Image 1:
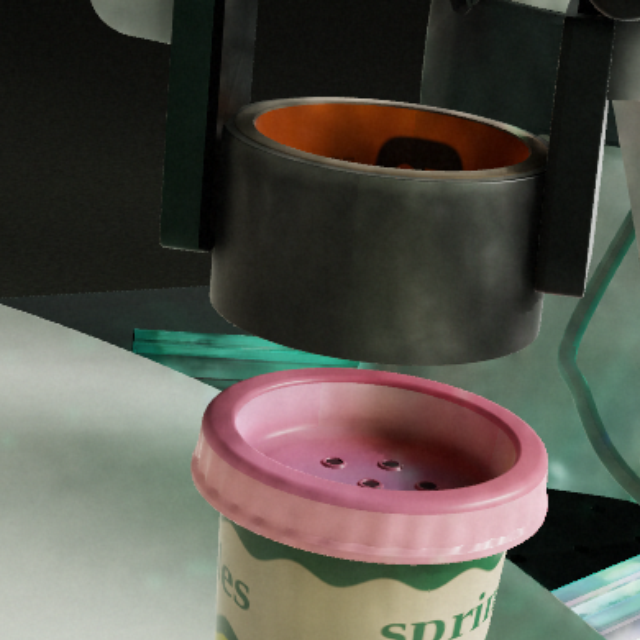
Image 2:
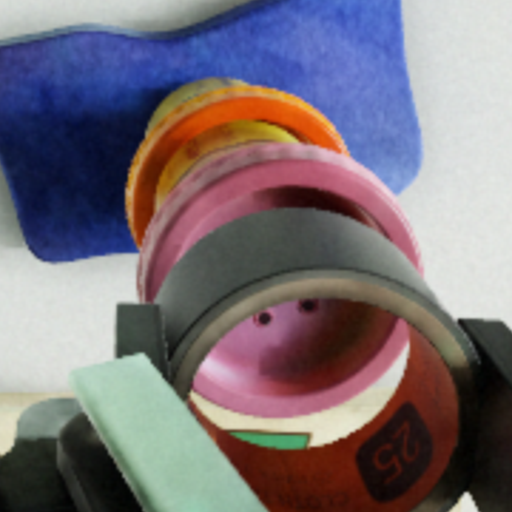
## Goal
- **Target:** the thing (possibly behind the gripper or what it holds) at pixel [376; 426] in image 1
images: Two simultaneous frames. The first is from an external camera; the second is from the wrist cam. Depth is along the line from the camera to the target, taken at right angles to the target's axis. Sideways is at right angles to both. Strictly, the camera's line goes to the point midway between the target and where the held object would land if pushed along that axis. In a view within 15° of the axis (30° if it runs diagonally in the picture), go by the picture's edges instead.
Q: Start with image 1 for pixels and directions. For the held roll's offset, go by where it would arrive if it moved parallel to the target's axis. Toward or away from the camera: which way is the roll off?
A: Toward the camera

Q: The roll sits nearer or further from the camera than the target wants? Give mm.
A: Nearer, 0.9 mm.

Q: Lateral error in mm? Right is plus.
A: -2.2 mm

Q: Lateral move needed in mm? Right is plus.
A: 2.2 mm
